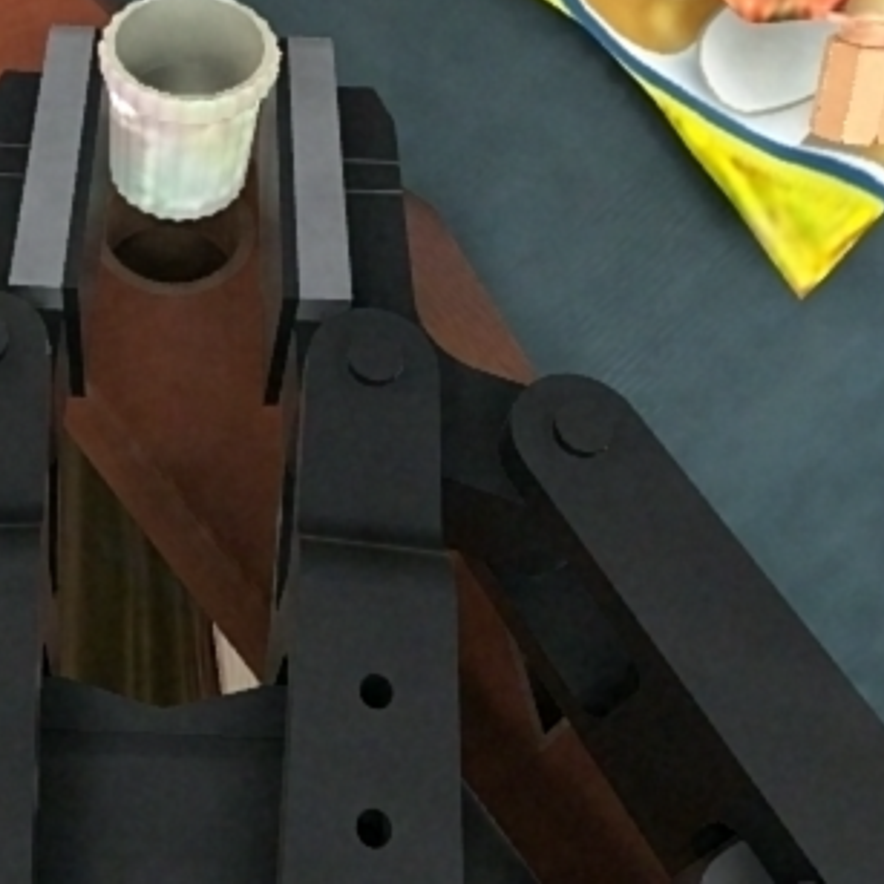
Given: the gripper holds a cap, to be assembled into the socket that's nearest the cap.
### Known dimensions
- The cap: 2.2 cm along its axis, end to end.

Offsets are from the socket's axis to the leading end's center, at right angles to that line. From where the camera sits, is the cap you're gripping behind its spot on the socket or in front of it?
In front

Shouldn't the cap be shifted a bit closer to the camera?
No

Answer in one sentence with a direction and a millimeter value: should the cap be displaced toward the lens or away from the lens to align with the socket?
It should be displaced 1.7 mm away from the lens.

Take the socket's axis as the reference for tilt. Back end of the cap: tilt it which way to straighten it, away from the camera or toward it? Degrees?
Toward the camera, 4°

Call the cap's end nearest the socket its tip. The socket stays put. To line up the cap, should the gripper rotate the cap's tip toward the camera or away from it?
Rotate the tip 4° away from the camera.

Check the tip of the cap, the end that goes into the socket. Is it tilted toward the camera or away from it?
Toward the camera
